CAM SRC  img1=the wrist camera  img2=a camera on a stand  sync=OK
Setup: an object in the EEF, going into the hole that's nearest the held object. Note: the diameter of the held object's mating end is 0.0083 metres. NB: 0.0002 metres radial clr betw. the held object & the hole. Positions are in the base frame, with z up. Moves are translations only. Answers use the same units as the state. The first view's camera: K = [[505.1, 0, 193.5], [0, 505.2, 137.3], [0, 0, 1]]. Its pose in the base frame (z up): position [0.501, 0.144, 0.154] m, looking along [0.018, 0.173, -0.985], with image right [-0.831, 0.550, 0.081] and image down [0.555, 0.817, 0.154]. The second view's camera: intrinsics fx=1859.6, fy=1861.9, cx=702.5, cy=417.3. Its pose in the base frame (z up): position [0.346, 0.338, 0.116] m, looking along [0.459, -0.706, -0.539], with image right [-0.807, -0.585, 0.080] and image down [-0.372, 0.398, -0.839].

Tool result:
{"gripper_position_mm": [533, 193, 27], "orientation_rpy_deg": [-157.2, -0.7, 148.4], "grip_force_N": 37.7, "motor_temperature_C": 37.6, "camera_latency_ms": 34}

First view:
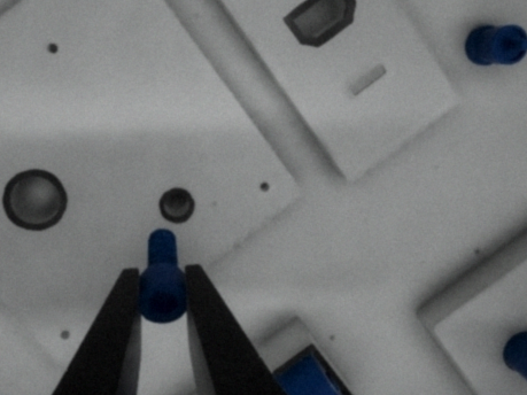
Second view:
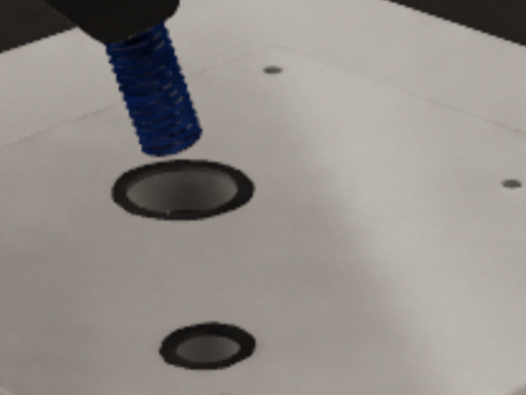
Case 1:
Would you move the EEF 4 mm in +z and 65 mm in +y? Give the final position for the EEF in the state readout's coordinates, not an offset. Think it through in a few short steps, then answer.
Now at [533, 193, 27]
Move by [0, 65, 4]
x: 533 + 0 = 533
y: 193 + 65 = 258
z: 27 + 4 = 31
=> [533, 258, 31]
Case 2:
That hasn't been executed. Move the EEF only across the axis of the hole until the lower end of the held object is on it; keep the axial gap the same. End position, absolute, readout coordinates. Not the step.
[527, 195, 27]
